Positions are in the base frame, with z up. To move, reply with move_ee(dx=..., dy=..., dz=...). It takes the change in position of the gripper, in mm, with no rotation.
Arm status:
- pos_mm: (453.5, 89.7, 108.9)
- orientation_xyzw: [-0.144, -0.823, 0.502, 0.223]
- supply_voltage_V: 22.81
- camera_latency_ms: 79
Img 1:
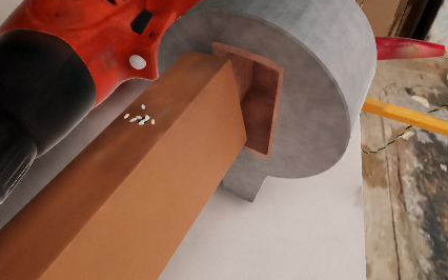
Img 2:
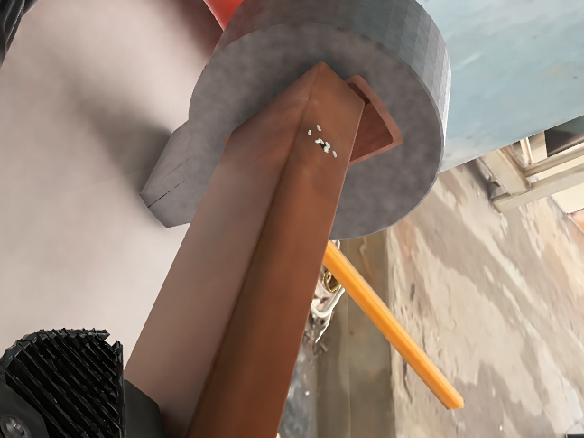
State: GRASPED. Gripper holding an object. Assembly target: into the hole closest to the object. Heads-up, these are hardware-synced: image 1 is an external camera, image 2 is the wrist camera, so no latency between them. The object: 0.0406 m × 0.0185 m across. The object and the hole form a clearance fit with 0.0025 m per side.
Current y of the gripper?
89.7
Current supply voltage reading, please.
22.81 V
